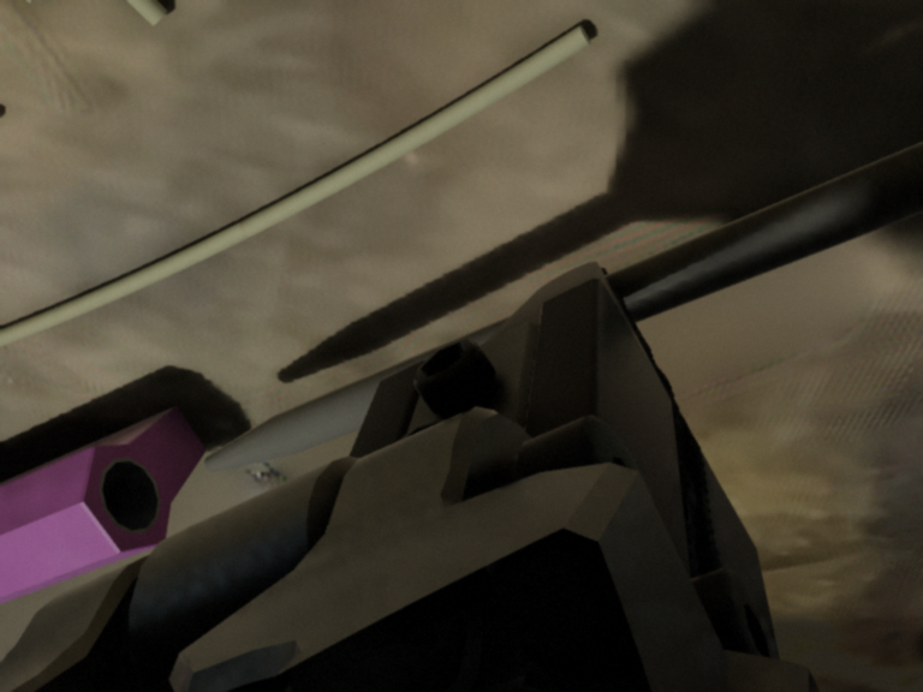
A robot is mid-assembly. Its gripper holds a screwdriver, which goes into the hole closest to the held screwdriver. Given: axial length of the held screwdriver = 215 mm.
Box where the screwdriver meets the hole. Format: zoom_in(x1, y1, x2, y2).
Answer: zoom_in(50, 250, 410, 610)
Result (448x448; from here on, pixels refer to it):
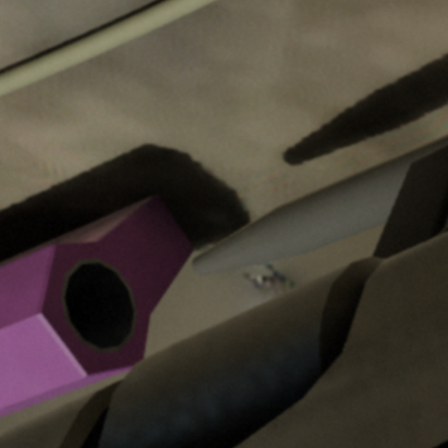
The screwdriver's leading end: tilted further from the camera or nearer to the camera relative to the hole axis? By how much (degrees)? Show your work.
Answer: Leading end at x=200, y=266
20 mm back along its center line: x=327, y=215
If it were straight, that would be at x=341, y=209
The difference has a component of 14.0 px nearer to the camera
At about 4.92 px/mm, that's 14.0 / 4.92 = 2.8 mm
Its tail end leans asin(2.8 / 20) = 8° that way, so its leading end points further from the camera
Answer: 8° further
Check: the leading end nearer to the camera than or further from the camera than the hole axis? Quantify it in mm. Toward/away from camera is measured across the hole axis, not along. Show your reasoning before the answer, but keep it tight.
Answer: Leading end at x=200, y=266, hole at x=100, y=305
Gap along the axis ≈ 12.7 mm
Pushed straight in, it lands at x=117, y=298
Its miss has a component of 18.6 px further from the camera
Scale that way ≈ 6.17 px/mm
Offset = 18.6 / 6.17 = 3.0 mm
Answer: 3.0 mm further
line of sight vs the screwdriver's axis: 44°
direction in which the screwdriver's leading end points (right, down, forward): [-0.80, 0.33, 0.49]
